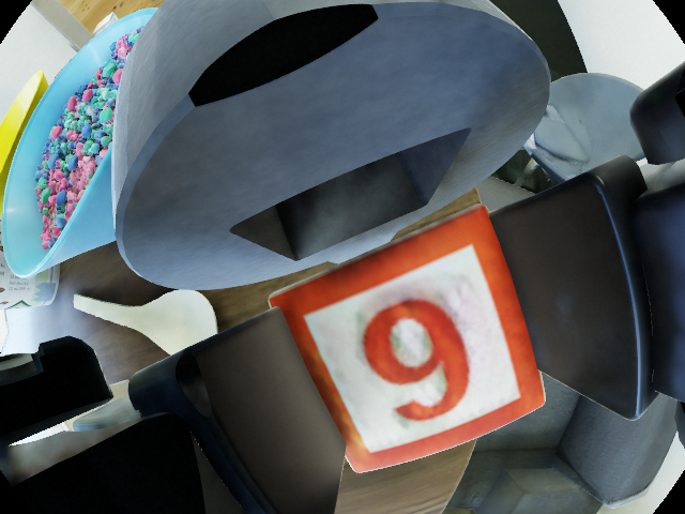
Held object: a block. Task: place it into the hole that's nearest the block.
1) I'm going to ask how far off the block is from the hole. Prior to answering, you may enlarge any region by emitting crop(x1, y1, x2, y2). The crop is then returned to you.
crop(190, 80, 610, 500)
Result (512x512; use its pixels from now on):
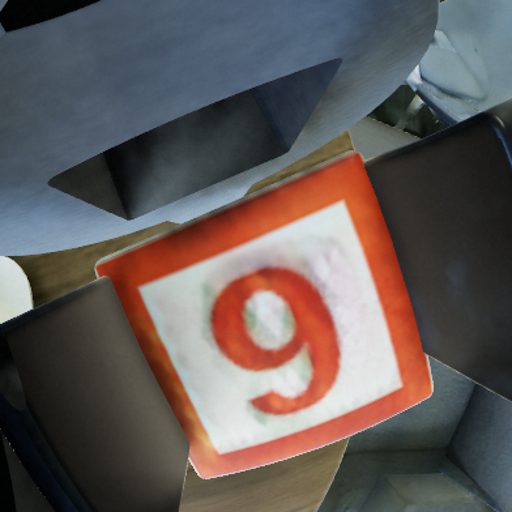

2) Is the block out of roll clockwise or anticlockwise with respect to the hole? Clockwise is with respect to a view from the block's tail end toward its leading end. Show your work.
Across its leading end, its midline runs from (131, 249) to (323, 166)
Matched to the hole, that would run from (128, 250) to (320, 167)
So it's rolled about 6° anticlockwise
Answer: anticlockwise

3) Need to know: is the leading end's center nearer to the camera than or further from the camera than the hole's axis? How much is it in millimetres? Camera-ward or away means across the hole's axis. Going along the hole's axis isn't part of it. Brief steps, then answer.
Leading end at (227, 208), hole at (205, 160)
Gap along the axis ≈ 7.5 mm
Pushed straight in, it lands at (205, 160)
Its miss has a component of 0.7 px nearer to the camera
Scale that way ≈ 1.97 px/mm
Offset = 0.7 / 1.97 = 0.4 mm
Answer: nearer, 0.4 mm

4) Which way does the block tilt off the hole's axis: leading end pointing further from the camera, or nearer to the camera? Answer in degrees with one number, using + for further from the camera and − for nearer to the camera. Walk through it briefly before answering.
If it were straight, the block would be seen about 83° from end-on
It's seen about 88° from end-on
Its tail end leans 88 - 83 = 5° further from the camera, so its leading end points nearer to the camera
Answer: -5

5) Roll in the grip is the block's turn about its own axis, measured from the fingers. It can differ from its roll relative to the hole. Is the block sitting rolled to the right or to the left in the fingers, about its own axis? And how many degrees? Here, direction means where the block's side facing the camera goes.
left, 6°

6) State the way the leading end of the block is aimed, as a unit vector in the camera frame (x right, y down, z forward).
[-0.39, -0.92, 0.06]

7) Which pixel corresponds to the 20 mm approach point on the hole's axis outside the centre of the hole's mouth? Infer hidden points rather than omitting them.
(262, 292)
